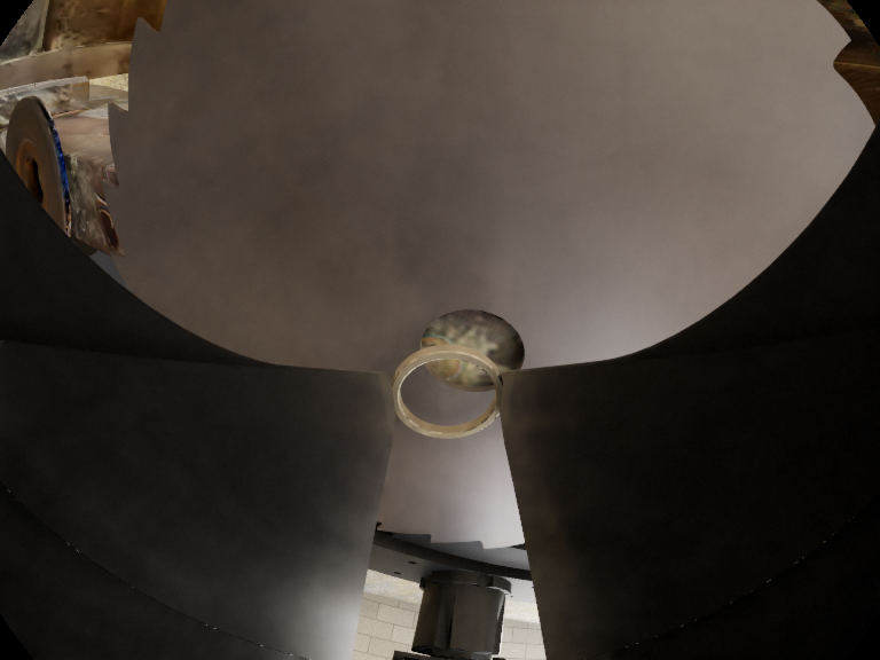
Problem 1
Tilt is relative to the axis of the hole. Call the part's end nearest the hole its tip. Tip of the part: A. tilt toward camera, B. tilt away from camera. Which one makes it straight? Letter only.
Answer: A

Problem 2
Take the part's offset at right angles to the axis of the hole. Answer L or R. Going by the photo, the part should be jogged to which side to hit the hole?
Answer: R

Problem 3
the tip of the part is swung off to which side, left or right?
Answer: left

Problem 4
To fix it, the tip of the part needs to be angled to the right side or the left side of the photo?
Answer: It needs to be angled to the right side.

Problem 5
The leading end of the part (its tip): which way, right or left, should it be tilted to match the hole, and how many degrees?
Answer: Right, 8°

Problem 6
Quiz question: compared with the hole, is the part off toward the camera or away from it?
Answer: Away from it
